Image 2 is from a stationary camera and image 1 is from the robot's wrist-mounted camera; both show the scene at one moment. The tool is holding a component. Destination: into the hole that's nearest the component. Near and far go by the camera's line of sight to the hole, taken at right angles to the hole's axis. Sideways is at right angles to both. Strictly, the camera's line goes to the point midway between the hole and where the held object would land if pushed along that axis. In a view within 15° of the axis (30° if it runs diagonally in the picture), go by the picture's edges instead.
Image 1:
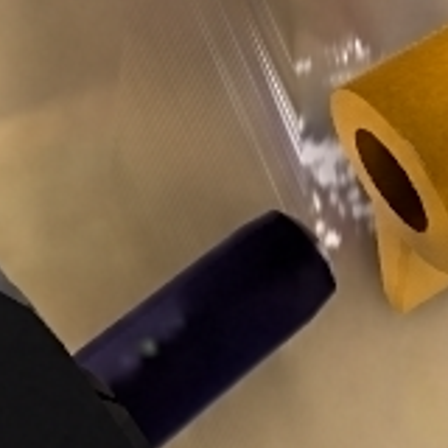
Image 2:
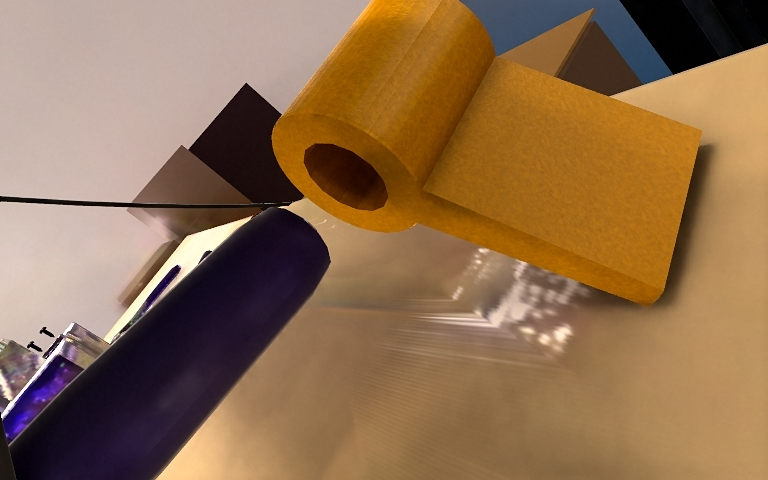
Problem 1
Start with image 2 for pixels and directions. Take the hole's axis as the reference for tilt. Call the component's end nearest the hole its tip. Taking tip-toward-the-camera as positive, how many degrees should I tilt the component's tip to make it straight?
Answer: 7 degrees

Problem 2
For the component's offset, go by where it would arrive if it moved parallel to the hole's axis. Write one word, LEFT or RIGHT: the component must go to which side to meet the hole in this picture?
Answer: RIGHT

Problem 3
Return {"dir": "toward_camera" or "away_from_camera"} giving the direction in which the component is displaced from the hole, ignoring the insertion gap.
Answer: {"dir": "toward_camera"}

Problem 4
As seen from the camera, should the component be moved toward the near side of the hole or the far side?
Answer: far

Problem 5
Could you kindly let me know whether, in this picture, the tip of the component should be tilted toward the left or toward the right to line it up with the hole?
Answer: The tip should be tilted toward the left.

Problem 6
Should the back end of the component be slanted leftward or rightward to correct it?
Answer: It should be slanted rightward.

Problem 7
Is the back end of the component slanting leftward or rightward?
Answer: It slants leftward.
